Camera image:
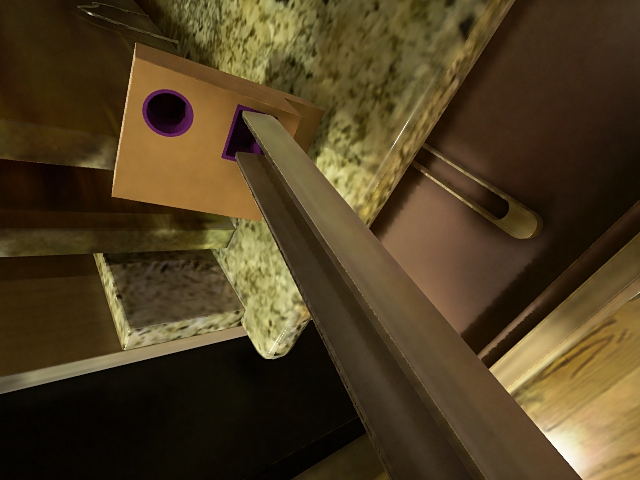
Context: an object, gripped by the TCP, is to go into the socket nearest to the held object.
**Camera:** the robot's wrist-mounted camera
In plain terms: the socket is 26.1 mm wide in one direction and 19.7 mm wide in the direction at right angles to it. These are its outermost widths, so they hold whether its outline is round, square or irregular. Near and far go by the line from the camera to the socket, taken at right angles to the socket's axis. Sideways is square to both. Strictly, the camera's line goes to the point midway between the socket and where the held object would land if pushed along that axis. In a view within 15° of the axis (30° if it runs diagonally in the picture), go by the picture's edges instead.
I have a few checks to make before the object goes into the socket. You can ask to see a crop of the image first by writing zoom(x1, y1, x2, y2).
zoom(180, 70, 350, 240)
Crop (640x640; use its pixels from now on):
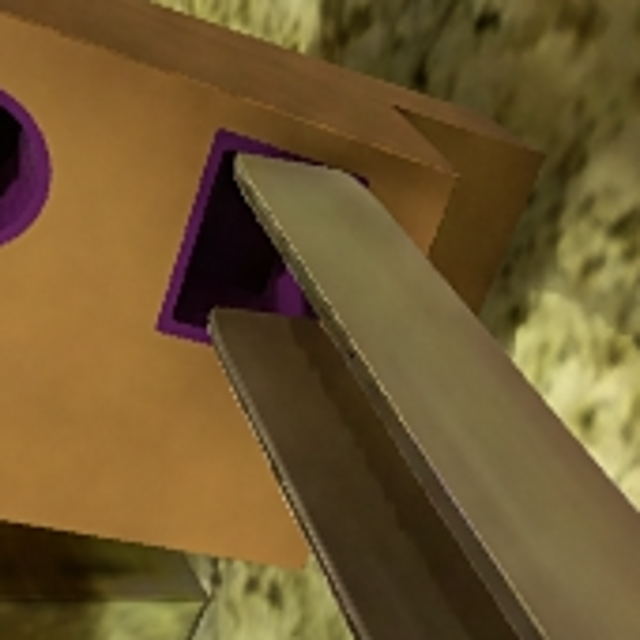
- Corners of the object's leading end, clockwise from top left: (233, 150), (348, 170), (314, 335), (205, 322)
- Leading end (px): (276, 247)
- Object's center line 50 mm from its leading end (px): (378, 407)

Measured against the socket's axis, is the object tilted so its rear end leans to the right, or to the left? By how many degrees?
Right, 0.3°

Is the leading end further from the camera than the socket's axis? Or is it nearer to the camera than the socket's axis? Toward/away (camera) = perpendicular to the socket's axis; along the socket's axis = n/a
Nearer

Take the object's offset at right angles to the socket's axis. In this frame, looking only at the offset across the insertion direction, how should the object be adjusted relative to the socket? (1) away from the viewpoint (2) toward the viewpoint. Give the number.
1
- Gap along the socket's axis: 6 mm
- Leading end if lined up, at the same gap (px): (271, 271)
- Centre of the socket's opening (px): (261, 255)

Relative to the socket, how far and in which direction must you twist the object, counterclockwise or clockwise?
Twist it 8.5° clockwise.

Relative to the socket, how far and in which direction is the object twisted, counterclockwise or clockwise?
It's twisted 8.5° counterclockwise.
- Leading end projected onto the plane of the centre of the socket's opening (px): (266, 232)
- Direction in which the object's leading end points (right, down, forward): [-0.37, -0.58, 0.73]
